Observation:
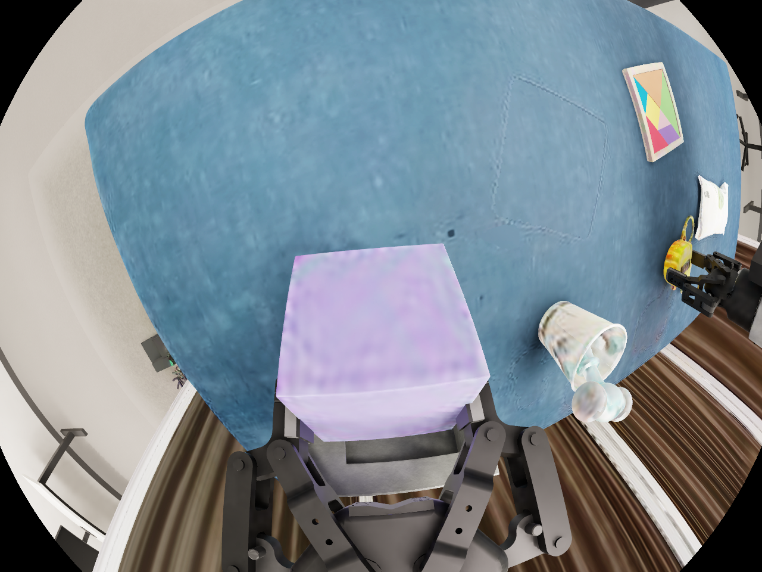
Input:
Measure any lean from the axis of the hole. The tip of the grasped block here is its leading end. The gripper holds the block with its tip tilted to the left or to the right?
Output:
The tip is tilted to the right.
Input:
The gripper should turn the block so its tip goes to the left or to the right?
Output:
So the tip goes to the left.
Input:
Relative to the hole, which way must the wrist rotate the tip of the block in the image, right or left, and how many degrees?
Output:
Left, 7 degrees
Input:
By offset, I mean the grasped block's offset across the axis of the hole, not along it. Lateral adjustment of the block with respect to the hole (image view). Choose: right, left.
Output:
Right
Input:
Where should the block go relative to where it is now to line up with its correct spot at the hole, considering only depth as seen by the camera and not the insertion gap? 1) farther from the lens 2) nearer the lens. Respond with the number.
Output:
2
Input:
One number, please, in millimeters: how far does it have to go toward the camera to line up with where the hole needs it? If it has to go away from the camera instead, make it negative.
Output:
+5 mm
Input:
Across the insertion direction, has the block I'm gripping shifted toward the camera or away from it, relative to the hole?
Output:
It has shifted away from the camera.
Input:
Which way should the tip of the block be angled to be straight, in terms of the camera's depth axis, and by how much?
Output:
Toward the camera, 3°
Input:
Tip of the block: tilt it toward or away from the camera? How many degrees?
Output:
Toward, 3°
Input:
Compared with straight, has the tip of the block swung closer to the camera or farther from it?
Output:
farther
